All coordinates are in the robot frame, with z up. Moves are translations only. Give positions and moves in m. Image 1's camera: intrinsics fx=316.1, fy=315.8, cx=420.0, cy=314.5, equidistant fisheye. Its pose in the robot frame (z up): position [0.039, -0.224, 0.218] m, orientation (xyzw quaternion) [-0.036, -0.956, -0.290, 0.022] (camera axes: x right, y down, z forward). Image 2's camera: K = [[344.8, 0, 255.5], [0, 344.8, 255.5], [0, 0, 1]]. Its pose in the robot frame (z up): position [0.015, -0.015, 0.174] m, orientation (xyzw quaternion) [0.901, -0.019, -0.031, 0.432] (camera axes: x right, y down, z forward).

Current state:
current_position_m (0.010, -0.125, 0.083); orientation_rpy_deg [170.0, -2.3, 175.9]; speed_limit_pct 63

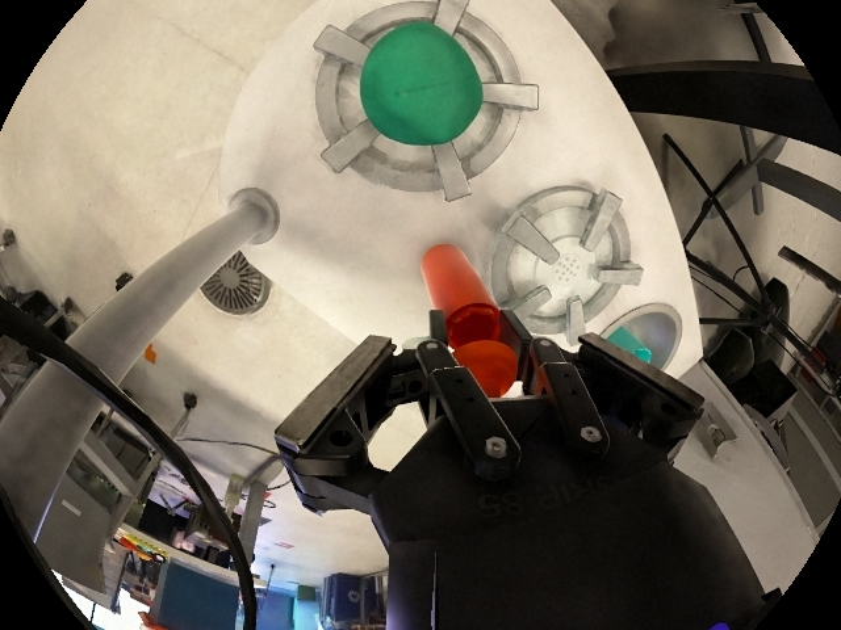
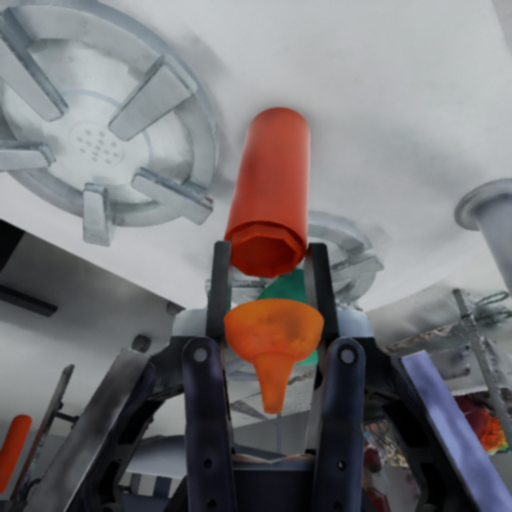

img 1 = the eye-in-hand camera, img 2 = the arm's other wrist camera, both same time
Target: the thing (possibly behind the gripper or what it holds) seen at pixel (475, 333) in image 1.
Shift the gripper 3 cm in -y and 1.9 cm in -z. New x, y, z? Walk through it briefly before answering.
Now at (0.010, -0.125, 0.083)
Move by (0.000, -0.030, -0.019)
x: 0.010 + 0.000 = 0.010
y: -0.125 - 0.030 = -0.155
z: 0.083 - 0.019 = 0.064
=> (0.010, -0.155, 0.064)

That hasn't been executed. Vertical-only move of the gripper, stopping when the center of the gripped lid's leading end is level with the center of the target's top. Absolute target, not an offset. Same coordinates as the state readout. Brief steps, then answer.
Now at (0.010, -0.125, 0.083)
Move by (0.000, 0.000, -0.029)
x: 0.010 + 0.000 = 0.010
y: -0.125 + 0.000 = -0.125
z: 0.083 - 0.029 = 0.054
=> (0.010, -0.125, 0.054)
